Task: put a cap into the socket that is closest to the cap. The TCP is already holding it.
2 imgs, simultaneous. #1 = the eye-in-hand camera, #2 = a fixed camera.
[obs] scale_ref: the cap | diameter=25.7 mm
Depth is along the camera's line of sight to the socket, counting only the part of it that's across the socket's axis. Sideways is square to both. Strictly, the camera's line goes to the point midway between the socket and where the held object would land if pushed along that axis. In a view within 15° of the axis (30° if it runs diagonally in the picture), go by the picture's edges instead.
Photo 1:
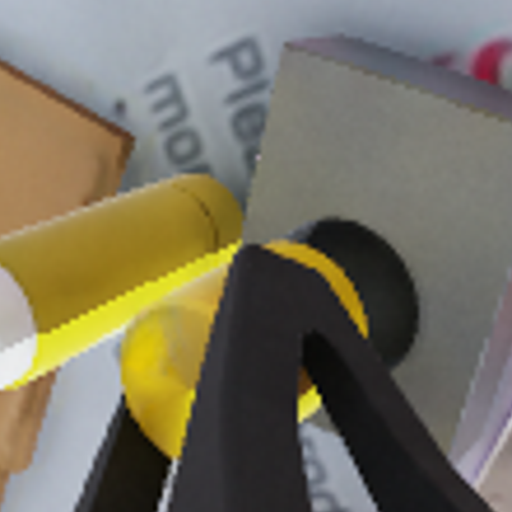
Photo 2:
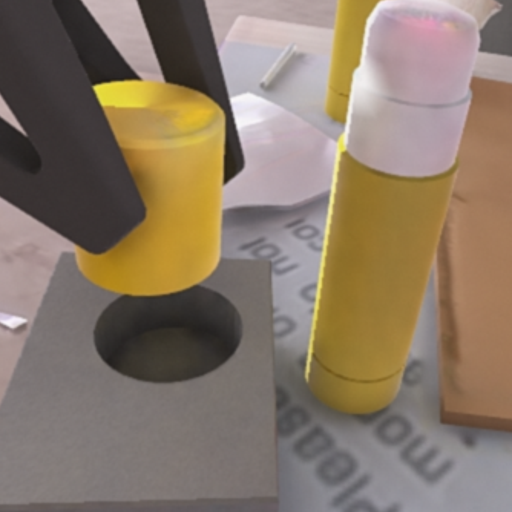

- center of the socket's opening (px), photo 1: (338, 303)
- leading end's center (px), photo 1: (292, 321)
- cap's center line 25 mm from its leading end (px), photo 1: (205, 379)
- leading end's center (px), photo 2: (150, 252)
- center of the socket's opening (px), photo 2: (170, 328)
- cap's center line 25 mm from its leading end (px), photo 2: (146, 130)
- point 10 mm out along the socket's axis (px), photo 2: (169, 293)
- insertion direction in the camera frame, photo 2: [-0.14, 0.80, 0.58]
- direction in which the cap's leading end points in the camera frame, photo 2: [-0.15, 0.82, 0.55]
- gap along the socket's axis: 25.1 mm
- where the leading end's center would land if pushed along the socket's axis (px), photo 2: (154, 347)
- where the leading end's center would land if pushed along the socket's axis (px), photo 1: (358, 279)

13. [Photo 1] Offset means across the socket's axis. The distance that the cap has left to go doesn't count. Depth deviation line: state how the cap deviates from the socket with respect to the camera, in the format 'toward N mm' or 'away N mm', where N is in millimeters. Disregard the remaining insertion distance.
toward 6.2 mm

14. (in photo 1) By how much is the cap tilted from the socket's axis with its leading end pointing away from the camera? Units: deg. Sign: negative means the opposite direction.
-1

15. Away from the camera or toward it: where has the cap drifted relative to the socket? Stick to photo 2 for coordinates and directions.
Toward it

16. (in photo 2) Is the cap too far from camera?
No
